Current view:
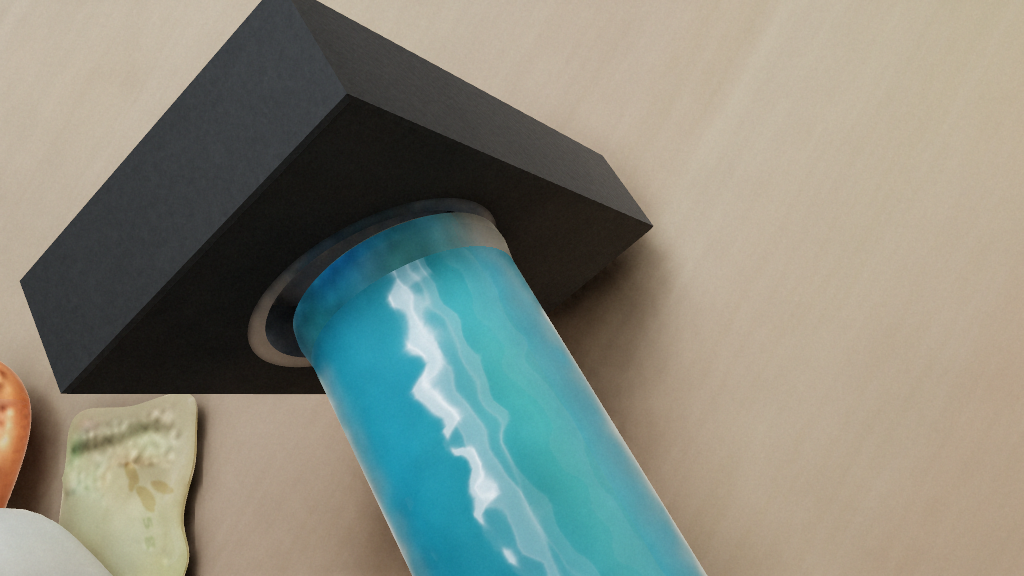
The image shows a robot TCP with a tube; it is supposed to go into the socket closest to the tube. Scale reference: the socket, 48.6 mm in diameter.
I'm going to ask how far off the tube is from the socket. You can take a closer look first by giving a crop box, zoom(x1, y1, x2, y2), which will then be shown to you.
zoom(120, 0, 680, 560)
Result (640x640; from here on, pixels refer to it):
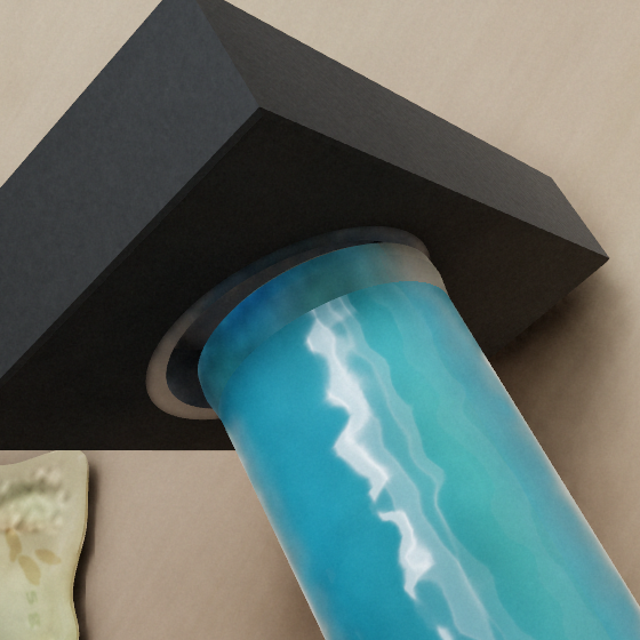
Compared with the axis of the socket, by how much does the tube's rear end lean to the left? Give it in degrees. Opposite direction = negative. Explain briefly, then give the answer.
Leading end at (317, 322)
50 mm back along its center line: (449, 564)
If it were straight, that would be at (453, 563)
The difference has a component of 4.3 px to the left
At about 6.22 px/mm, that's 4.3 / 6.22 = 0.7 mm
Its rear end leans asin(0.7 / 50) = 1° that way, so its leading end points to the right
So: 1
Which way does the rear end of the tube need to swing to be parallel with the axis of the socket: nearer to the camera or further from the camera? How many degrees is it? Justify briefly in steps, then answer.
If it were straight, the tube would be seen about 64° from end-on
It's seen about 62° from end-on
Its rear end leans 64 - 62 = 2° nearer to the camera, so its leading end points further from the camera
So: 2 degrees further
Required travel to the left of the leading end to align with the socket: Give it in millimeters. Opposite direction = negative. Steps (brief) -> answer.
Leading end at (317, 322), socket at (295, 329)
Gap along the axis ≈ 0.8 mm
Pushed straight in, it lands at (315, 318)
Its miss has a component of 22.6 px to the right
Scale that way ≈ 5.58 px/mm
Offset = 22.6 / 5.58 = 4.1 mm
So: 4.1
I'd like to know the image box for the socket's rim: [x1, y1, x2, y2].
[166, 240, 413, 408]
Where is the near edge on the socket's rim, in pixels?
(260, 271)
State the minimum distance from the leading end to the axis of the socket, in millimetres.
4.0
